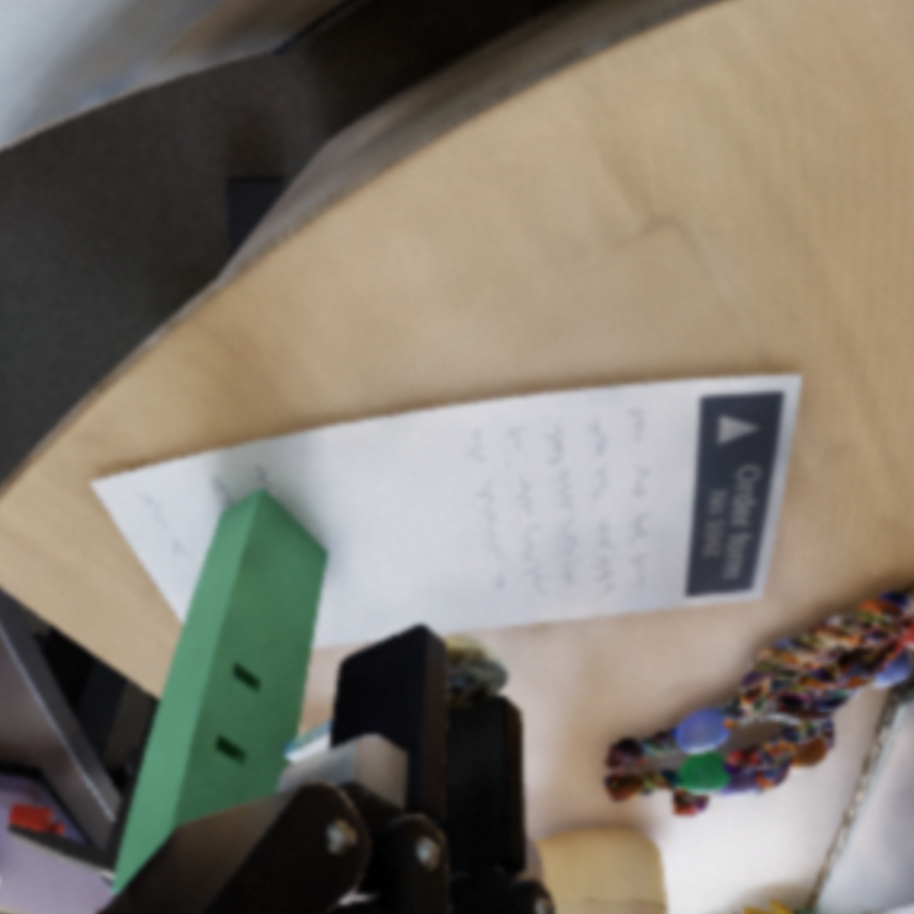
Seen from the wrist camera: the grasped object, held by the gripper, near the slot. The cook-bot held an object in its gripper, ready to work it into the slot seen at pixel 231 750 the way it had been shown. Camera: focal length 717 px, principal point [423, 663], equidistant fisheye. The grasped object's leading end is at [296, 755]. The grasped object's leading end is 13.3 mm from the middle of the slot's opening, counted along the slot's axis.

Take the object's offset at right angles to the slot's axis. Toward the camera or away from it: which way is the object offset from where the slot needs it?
Away
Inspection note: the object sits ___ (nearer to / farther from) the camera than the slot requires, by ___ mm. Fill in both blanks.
Farther from, 5.9 mm
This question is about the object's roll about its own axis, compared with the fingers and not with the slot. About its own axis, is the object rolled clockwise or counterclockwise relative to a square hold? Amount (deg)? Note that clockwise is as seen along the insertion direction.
Hard to tell from this view: somewhere between 2° counterclockwise and 32° counterclockwise. A closer look or another angle would help.
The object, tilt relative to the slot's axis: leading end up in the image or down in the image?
Down
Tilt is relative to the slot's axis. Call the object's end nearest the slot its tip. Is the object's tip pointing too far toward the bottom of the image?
Yes
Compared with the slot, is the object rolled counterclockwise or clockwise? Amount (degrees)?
Unclear from this view: somewhere between 14° clockwise and 16° counterclockwise. A closer look or another angle would help.
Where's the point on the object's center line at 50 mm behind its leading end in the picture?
[478, 662]
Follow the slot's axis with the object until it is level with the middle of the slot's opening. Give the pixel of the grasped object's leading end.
[255, 769]
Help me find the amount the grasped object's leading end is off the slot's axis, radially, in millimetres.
8.5 mm
